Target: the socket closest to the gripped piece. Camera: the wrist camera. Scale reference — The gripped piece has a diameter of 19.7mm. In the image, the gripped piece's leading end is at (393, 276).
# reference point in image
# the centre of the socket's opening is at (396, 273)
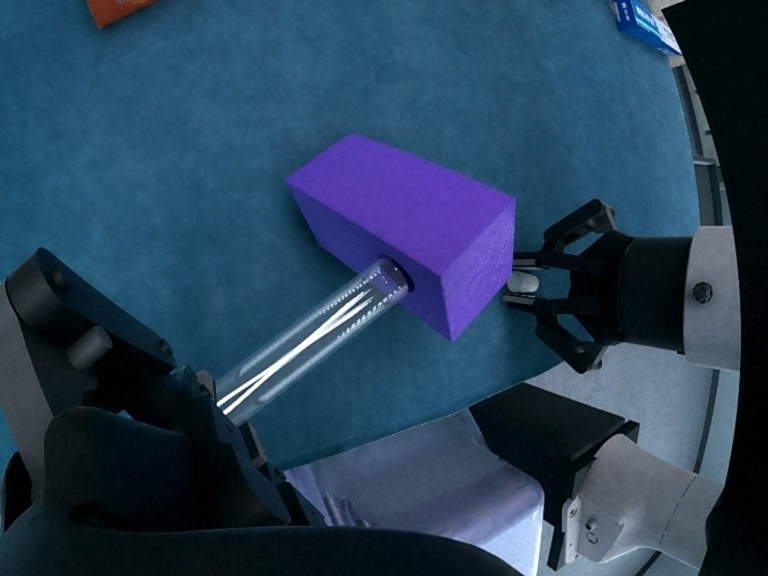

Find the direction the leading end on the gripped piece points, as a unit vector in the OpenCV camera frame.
[0.74, -0.57, 0.35]

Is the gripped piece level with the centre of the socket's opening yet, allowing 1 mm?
No

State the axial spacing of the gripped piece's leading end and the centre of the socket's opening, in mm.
7.1

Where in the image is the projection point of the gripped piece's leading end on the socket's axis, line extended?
(386, 282)

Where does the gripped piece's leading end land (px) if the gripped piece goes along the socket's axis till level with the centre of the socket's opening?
(404, 266)

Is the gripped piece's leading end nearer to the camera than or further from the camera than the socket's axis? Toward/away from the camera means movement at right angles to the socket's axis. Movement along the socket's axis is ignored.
Nearer

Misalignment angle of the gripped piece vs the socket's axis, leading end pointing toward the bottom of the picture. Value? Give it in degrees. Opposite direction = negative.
5.5

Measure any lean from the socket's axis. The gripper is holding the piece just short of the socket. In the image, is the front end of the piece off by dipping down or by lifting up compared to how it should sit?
down

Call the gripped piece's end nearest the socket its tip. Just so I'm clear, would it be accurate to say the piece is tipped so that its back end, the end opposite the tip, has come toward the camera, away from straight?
Yes

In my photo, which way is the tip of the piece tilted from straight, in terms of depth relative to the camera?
Away from the camera
